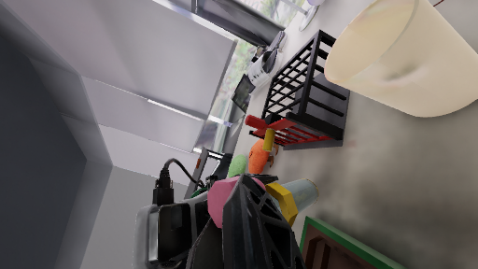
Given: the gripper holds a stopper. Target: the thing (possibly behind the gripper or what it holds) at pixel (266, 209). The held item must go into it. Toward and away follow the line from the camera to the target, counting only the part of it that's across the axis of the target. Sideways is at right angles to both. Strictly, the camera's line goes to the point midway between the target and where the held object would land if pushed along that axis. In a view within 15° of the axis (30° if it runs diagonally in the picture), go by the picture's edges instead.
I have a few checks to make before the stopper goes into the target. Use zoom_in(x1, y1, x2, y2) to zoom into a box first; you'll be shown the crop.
zoom_in(180, 130, 310, 260)
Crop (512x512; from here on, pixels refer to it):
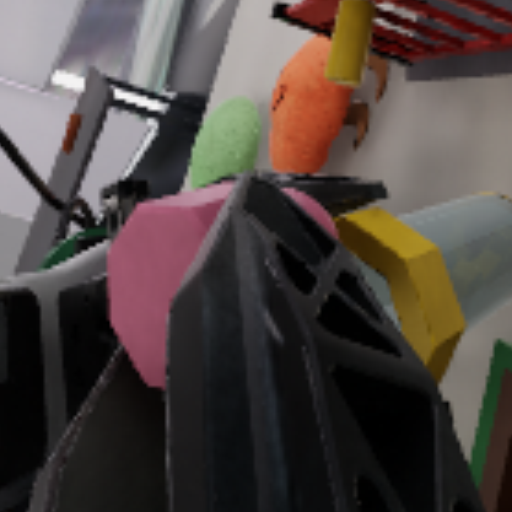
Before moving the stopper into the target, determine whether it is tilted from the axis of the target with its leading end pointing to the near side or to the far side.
far side
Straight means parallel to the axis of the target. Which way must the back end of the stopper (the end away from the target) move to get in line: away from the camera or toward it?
Away from the camera
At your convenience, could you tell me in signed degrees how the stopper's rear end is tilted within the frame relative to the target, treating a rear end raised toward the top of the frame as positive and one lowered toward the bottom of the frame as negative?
-4°
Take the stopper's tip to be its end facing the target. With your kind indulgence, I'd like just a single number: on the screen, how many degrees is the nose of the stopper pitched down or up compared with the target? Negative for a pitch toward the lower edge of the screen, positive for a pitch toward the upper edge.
+4°
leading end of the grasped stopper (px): [298, 241]
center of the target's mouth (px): [342, 315]
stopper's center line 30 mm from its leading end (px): [199, 284]
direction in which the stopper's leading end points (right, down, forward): [0.62, 0.06, 0.78]
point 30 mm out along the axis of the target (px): [239, 363]
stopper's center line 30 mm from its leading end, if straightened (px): [188, 272]
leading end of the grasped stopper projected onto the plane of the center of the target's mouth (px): [314, 237]
